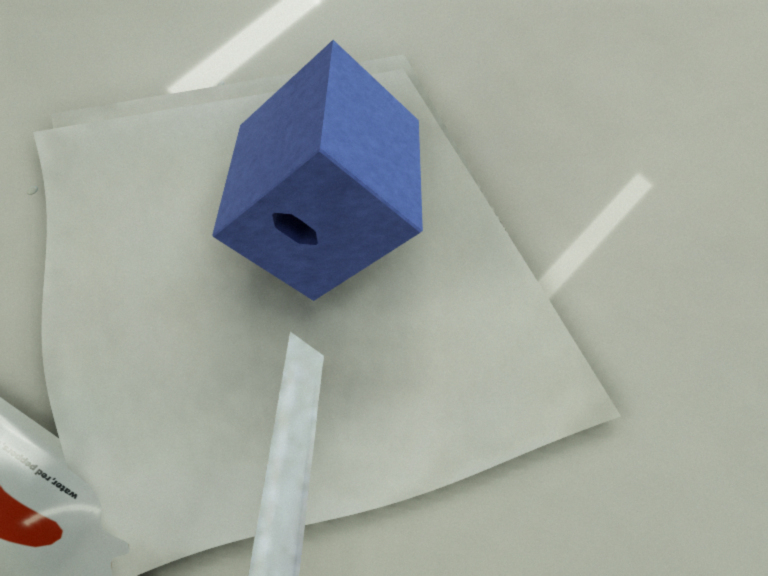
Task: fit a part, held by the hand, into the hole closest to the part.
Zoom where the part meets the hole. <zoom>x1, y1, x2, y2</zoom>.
<zoom>150, 140, 510, 500</zoom>
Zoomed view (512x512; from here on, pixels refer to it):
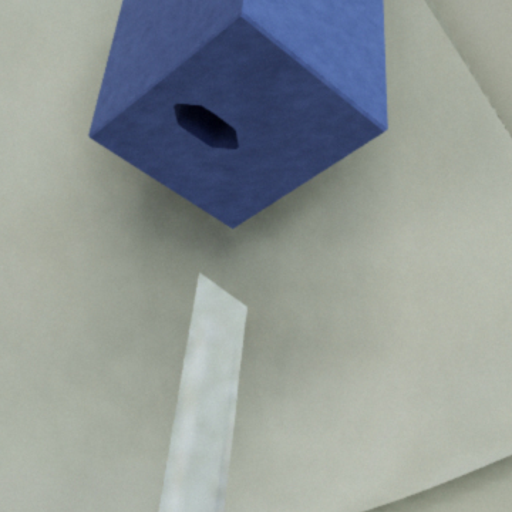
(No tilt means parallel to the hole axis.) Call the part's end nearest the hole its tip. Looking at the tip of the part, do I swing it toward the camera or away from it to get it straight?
Toward
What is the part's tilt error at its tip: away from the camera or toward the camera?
The tip is off by 9° away from the camera.
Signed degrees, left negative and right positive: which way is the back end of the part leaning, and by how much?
-2°
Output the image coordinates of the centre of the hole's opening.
[207, 127]
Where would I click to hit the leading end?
[223, 290]
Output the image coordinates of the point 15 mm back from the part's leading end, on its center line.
[210, 379]
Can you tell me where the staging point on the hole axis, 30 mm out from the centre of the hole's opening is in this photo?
[184, 286]
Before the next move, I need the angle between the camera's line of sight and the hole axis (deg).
45
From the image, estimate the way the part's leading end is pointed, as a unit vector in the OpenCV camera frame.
[0.01, -0.65, 0.76]
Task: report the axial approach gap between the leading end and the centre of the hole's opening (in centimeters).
3.0
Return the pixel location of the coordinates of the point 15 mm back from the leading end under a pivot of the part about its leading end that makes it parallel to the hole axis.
[212, 390]
